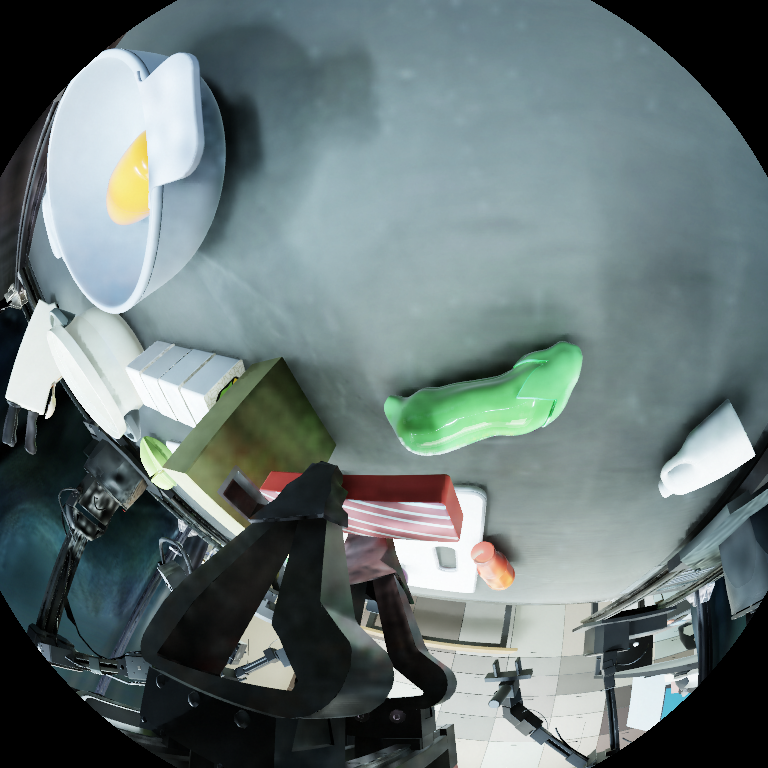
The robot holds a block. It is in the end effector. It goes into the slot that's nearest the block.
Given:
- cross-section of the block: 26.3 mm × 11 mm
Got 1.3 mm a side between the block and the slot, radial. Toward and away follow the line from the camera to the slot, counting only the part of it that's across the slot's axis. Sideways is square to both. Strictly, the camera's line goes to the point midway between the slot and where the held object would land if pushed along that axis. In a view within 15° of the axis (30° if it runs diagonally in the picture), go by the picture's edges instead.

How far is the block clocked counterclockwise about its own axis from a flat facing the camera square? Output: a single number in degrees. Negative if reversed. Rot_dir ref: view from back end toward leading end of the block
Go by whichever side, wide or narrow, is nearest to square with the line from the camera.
-31

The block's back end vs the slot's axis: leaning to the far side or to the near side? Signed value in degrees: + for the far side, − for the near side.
-1

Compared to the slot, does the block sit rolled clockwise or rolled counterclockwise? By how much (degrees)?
2° clockwise

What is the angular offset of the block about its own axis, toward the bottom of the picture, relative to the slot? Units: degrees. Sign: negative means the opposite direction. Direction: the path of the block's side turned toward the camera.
-2

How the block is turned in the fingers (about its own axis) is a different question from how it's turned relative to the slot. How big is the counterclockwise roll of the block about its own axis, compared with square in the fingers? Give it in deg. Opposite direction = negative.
-1

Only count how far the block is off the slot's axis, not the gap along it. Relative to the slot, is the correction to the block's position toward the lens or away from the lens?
Toward the lens

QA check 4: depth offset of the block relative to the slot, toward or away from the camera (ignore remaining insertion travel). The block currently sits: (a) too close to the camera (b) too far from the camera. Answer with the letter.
b
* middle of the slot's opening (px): (249, 501)
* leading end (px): (281, 498)
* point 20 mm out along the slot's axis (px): (278, 507)
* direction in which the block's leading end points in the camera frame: [-0.89, 0.13, 0.44]
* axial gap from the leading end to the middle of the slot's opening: 16 mm
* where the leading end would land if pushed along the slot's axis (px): (257, 494)
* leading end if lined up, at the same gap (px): (273, 506)
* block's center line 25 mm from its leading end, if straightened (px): (325, 504)
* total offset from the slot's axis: 6 mm
